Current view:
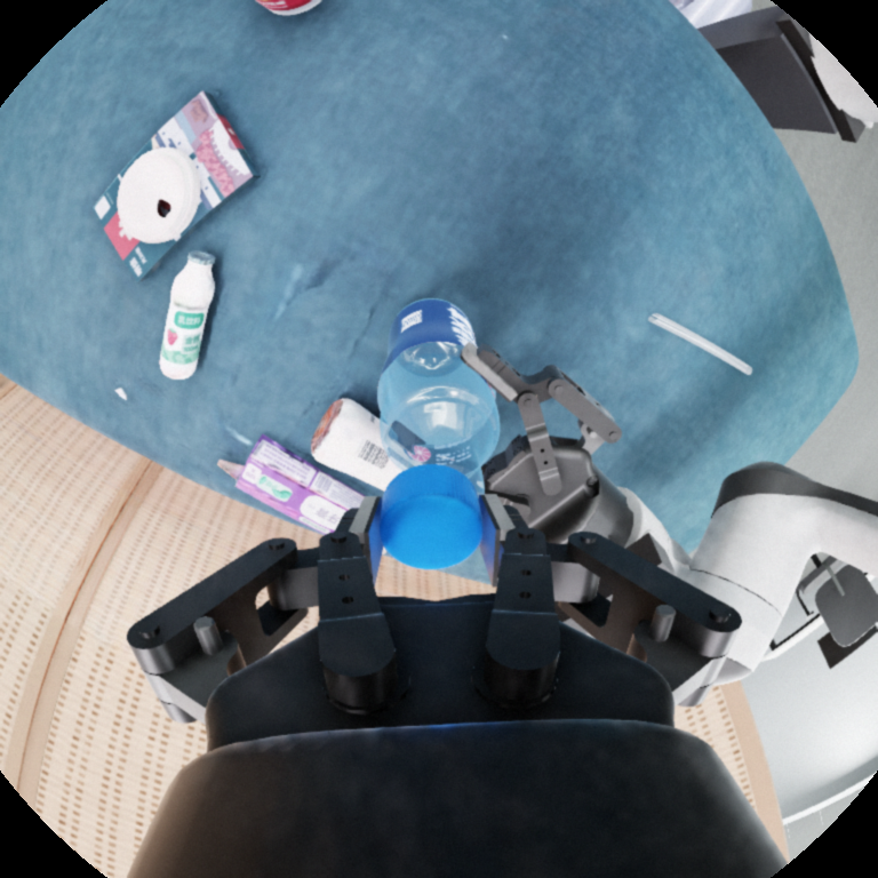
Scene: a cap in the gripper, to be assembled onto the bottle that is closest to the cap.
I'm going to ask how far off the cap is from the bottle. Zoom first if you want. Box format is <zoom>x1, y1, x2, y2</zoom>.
<zoom>350, 420, 530, 600</zoom>
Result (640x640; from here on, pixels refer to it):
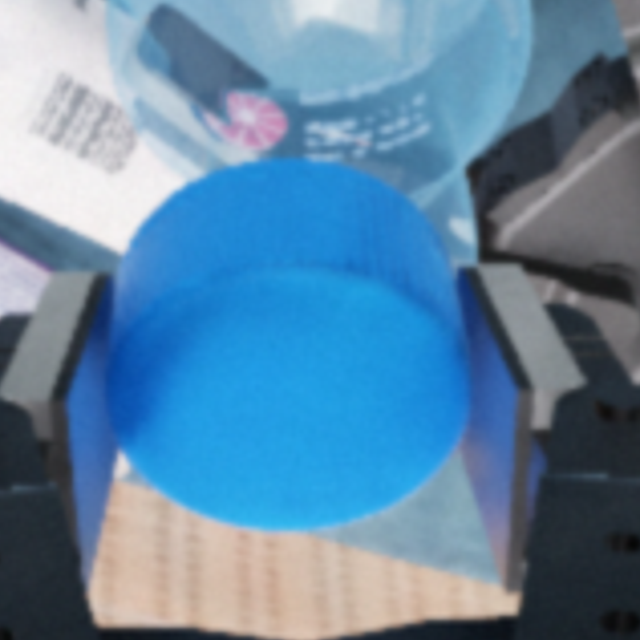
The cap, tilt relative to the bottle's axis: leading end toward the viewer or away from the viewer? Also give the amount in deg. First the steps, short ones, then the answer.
If it were straight, the cap would be seen about 47° from end-on
It's seen about 38° from end-on
Its back end leans 47 - 38 = 9° toward the viewer, so its leading end points away from the viewer
So: 9° away
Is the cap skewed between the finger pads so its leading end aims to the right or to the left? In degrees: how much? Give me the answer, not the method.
0°
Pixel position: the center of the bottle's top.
[342, 265]
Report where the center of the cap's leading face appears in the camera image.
[285, 300]
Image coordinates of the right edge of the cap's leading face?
[455, 287]
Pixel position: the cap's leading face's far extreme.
[297, 424]
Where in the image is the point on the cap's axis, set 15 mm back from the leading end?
[288, 382]
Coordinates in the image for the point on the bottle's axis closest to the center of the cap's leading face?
[346, 299]
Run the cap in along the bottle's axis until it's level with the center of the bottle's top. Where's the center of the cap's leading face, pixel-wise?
[283, 267]
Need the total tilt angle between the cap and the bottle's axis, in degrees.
9
